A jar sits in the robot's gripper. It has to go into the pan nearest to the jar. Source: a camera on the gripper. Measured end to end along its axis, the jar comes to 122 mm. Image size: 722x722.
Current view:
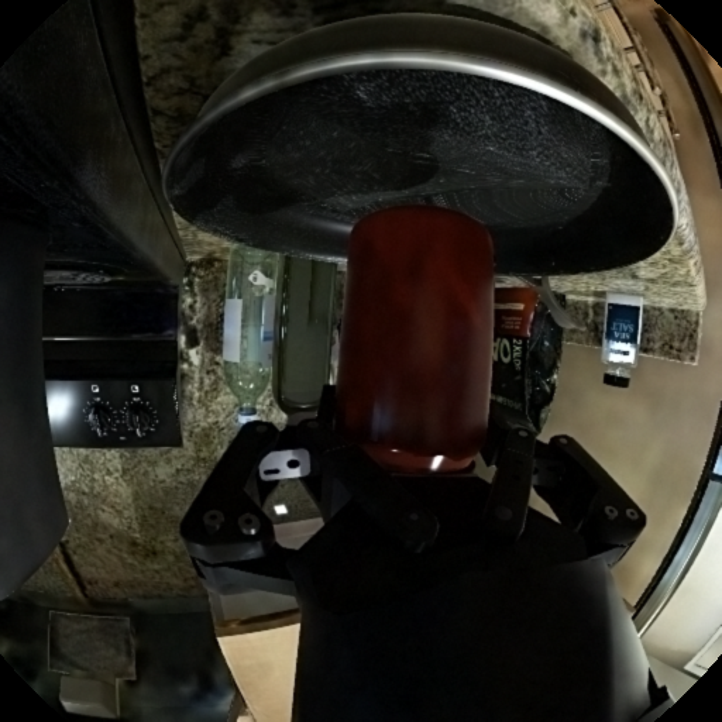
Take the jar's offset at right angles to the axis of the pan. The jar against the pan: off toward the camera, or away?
toward the camera
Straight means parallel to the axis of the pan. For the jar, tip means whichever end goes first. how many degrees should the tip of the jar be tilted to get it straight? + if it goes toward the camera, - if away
+11°
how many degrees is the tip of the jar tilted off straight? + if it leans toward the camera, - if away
-11°
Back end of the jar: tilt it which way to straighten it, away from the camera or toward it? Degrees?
Away from the camera, 11°
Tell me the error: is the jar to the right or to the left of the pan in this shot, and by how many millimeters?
To the right, 1.3 millimeters
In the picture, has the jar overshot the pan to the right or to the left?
It has overshot to the right.
